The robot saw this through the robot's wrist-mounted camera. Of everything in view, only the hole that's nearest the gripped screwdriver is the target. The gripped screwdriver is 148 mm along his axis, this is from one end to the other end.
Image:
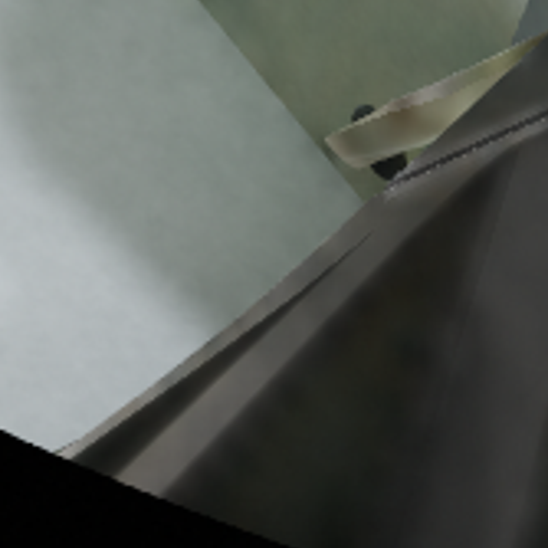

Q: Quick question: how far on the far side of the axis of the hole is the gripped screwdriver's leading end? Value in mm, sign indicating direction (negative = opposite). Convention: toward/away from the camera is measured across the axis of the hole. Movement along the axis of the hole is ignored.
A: -5.8
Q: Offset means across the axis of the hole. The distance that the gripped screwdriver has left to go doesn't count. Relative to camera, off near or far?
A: Near
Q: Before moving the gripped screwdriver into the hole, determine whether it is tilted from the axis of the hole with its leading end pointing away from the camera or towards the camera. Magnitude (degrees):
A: 11 degrees away
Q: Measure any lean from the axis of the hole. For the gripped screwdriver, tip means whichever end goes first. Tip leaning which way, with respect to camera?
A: Away from the camera.
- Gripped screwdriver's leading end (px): (340,153)
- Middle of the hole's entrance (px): (379,143)
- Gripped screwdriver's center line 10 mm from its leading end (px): (444,108)
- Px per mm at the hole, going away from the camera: 7.8
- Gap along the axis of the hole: 0.6 mm
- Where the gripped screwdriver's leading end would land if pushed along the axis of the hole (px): (333,157)
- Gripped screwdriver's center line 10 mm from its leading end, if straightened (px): (456,92)
